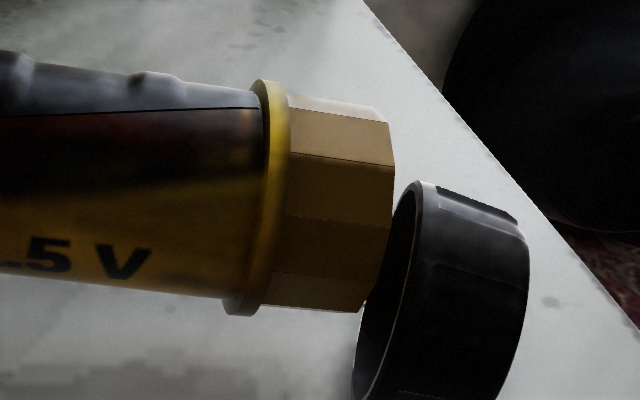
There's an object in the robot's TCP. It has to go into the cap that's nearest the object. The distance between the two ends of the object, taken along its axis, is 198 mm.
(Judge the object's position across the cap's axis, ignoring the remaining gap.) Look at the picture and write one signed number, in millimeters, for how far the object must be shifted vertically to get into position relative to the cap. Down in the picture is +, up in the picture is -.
+16 mm
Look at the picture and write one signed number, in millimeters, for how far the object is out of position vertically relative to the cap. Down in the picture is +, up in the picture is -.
-16 mm
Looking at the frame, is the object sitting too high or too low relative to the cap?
Too high
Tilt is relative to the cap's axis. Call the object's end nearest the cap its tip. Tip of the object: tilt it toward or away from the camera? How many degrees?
Toward, 12°
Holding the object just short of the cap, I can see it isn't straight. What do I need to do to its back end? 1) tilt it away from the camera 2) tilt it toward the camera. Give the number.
1
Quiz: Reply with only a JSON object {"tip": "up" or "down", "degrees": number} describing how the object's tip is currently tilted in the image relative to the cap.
{"tip": "up", "degrees": 8}
